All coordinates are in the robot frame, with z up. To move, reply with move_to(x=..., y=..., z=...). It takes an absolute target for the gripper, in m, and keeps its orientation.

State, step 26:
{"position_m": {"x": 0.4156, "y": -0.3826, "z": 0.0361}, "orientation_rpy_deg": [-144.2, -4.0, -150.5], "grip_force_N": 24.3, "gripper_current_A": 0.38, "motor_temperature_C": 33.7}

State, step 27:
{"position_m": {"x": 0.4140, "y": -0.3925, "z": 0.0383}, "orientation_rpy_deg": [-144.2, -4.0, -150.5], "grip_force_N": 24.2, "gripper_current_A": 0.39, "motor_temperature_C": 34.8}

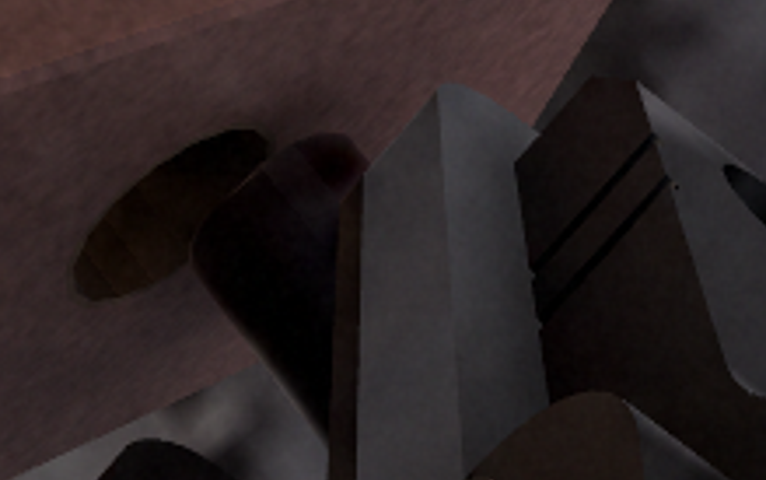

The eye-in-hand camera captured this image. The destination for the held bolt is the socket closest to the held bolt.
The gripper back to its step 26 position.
move_to(x=0.4156, y=-0.3826, z=0.0361)
